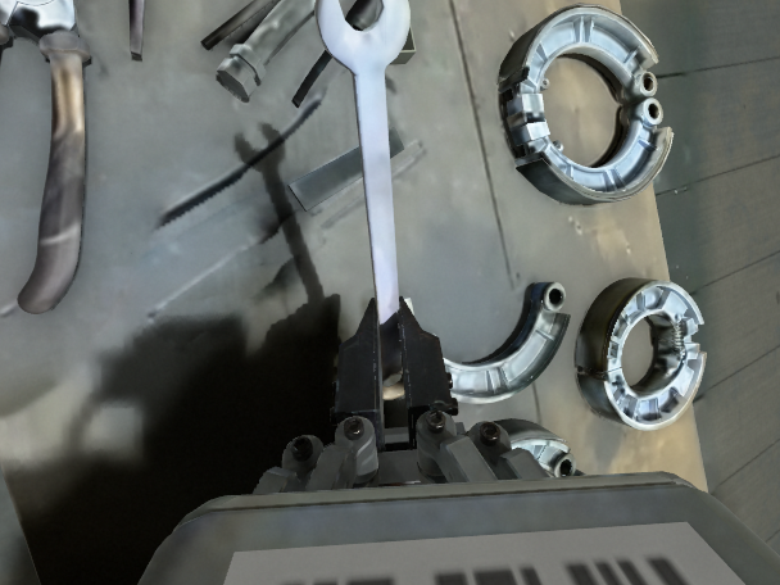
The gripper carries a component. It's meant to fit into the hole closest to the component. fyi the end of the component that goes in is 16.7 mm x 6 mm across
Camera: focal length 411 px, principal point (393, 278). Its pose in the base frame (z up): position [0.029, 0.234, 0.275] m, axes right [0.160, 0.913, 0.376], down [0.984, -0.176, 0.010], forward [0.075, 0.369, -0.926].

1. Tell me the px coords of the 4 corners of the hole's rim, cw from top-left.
(375, 436), (418, 432), (420, 448), (375, 452)
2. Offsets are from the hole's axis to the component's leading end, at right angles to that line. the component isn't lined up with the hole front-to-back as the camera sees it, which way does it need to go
forward, toward the camera
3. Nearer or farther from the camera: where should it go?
nearer
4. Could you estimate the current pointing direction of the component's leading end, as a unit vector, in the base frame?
[0.87, 0.10, -0.48]
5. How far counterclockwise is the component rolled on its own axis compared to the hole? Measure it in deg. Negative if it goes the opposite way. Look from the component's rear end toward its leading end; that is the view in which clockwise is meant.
18
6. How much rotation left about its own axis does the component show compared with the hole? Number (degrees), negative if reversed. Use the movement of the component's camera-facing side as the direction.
-18
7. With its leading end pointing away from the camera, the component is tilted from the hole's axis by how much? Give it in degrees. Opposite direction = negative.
9
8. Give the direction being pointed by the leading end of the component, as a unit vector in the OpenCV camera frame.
[0.05, 0.84, 0.54]
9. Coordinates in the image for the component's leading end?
(393, 394)
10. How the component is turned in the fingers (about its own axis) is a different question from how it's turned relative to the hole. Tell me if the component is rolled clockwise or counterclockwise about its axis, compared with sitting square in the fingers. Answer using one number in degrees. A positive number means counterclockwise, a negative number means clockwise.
19
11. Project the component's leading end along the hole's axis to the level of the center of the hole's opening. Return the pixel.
(397, 439)
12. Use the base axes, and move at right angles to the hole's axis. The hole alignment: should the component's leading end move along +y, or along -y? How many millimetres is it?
0.6 mm -y
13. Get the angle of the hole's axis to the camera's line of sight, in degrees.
44
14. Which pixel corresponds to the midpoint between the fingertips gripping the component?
(386, 298)
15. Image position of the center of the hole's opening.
(397, 442)
